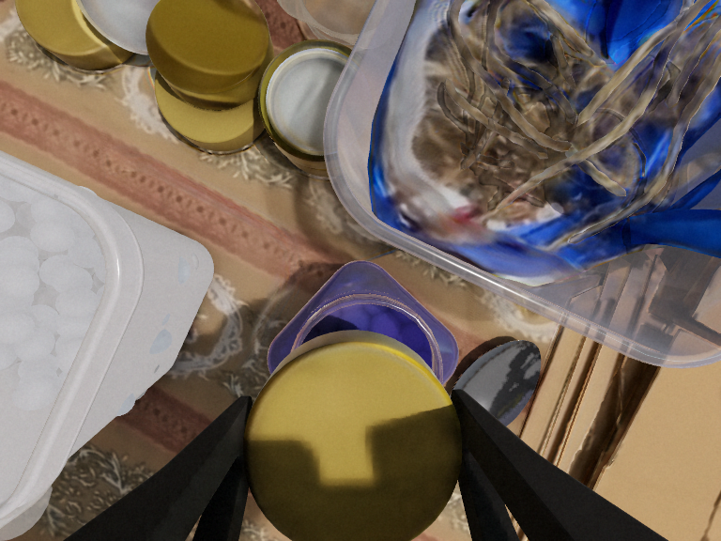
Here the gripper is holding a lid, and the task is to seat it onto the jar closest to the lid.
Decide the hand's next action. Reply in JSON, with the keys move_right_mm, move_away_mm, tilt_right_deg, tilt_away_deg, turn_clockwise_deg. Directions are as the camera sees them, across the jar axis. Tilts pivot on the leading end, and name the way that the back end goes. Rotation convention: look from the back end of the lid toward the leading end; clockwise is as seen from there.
{"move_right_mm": 5.2, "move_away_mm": -10.0, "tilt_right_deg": 0, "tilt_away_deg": -1, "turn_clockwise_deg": 0}
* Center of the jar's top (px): [366, 376]
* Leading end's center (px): [353, 424]
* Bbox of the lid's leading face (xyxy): [257, 330, 448, 517]
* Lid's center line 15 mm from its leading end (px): [353, 451]
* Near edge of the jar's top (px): [361, 298]
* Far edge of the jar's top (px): [371, 452]
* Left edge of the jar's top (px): [288, 381]
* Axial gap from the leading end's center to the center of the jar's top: 13.4 mm
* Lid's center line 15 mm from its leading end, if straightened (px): [353, 450]
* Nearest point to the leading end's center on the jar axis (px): [368, 390]
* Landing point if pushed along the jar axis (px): [352, 406]
